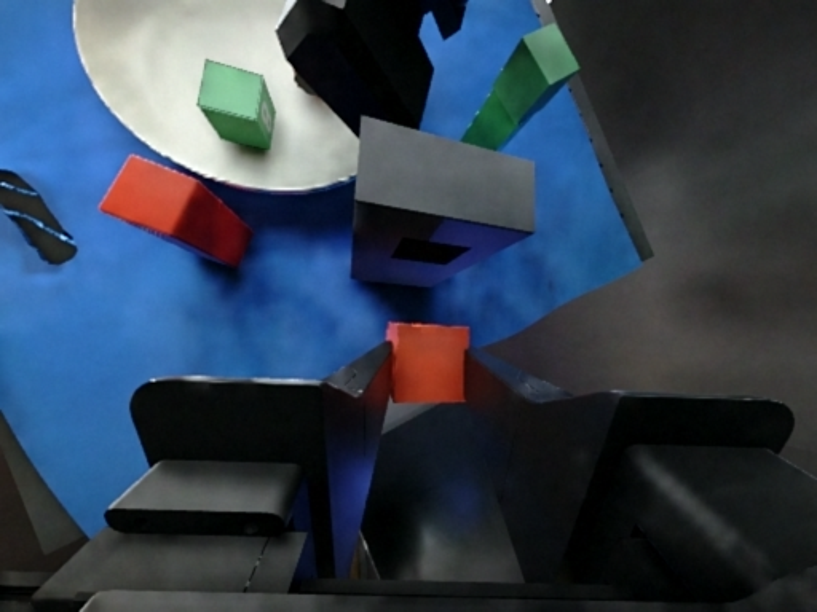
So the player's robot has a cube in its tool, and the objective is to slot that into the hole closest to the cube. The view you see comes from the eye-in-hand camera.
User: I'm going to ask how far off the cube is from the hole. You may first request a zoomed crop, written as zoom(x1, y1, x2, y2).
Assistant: zoom(320, 160, 580, 420)
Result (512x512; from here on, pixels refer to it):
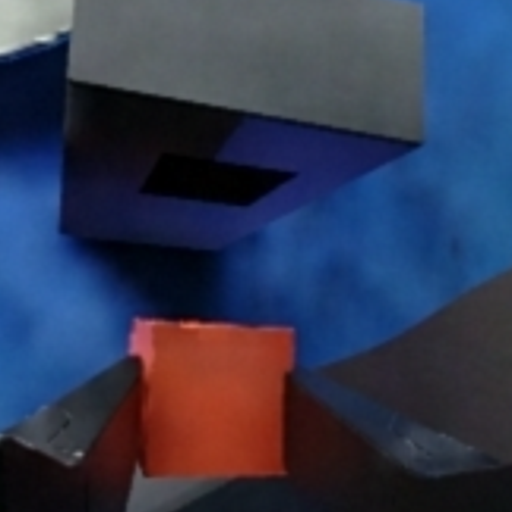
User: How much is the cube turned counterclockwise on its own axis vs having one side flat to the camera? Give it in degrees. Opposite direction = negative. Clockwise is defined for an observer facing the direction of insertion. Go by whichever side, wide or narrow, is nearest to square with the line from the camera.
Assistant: -17
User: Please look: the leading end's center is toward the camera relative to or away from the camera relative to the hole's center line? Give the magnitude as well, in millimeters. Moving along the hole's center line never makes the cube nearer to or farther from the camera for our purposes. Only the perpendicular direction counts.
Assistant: Unclear from this view: somewhere between 5.0 mm toward and 6.0 mm away. A closer look or another angle would help.
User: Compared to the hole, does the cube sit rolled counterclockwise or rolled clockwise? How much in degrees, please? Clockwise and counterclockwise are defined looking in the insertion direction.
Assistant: 1 degree counterclockwise
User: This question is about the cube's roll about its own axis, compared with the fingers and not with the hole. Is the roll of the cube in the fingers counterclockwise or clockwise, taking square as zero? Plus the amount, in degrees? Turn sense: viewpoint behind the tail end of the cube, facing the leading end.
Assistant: 12 degrees clockwise
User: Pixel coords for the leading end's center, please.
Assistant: (206, 323)
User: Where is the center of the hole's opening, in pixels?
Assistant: (211, 184)
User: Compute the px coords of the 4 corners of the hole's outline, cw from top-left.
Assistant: (162, 152), (300, 173), (247, 207), (137, 193)
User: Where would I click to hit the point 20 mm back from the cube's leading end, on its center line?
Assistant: (201, 410)
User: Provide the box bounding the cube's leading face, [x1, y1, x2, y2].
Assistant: [133, 319, 295, 329]
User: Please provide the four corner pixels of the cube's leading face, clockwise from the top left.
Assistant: (133, 319), (245, 325), (295, 329), (153, 322)
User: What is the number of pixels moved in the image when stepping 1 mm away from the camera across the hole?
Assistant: 1.4
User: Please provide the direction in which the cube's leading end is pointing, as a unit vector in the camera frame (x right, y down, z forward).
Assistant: [0.06, -1.00, 0.06]
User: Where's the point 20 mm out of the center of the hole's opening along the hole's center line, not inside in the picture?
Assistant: (208, 266)
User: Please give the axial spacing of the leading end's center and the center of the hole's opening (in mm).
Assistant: 33.6
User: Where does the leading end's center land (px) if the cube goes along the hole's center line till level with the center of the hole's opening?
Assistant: (212, 184)
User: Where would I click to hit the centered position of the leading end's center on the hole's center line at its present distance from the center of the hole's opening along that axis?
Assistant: (205, 323)
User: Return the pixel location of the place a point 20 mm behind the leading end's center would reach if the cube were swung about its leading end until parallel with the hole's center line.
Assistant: (202, 411)
